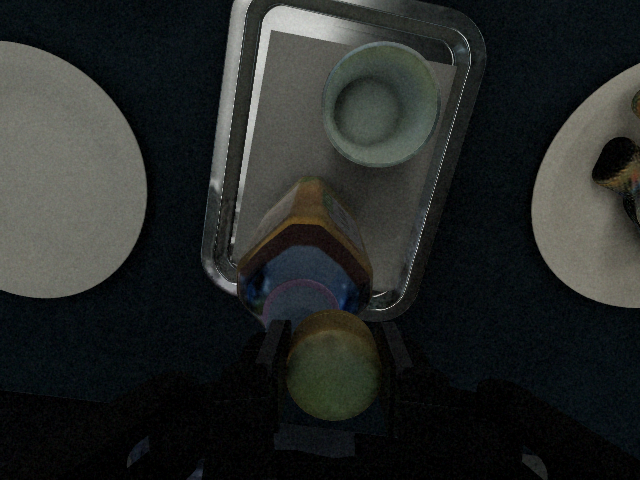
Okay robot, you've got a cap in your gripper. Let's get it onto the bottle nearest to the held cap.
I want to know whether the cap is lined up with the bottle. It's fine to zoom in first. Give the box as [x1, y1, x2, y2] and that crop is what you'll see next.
[240, 250, 450, 460]
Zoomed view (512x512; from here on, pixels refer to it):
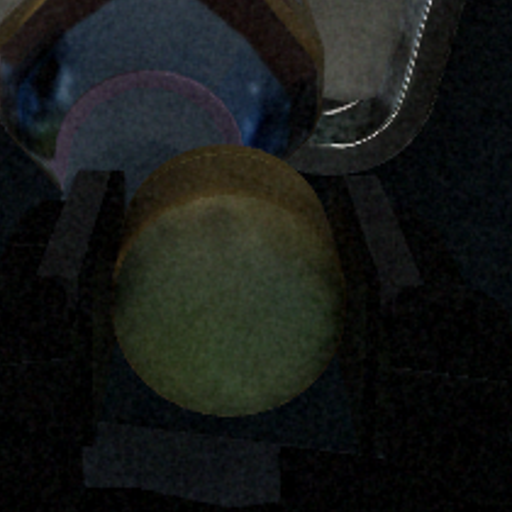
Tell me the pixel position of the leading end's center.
[225, 246]
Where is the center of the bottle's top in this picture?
[143, 217]
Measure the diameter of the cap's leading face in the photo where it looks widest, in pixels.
211 px
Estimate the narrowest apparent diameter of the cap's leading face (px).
202 px
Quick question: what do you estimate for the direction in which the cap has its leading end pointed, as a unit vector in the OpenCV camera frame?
[0.02, -0.11, 0.99]
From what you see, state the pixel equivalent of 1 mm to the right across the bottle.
6.2
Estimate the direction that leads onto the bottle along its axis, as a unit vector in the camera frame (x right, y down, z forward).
[0.02, -0.28, 0.96]
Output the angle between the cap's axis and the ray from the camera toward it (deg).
21°
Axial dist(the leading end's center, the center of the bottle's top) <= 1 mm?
no
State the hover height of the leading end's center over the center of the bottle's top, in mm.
9 mm
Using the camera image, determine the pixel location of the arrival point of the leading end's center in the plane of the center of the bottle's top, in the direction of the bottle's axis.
[224, 216]
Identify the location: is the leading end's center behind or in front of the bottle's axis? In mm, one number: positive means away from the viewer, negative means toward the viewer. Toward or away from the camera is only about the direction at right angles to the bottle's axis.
-1
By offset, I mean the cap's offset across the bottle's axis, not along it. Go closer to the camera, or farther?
Farther.
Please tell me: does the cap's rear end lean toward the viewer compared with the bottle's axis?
yes
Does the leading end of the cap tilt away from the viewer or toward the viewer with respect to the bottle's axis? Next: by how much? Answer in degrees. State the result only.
away, 10°
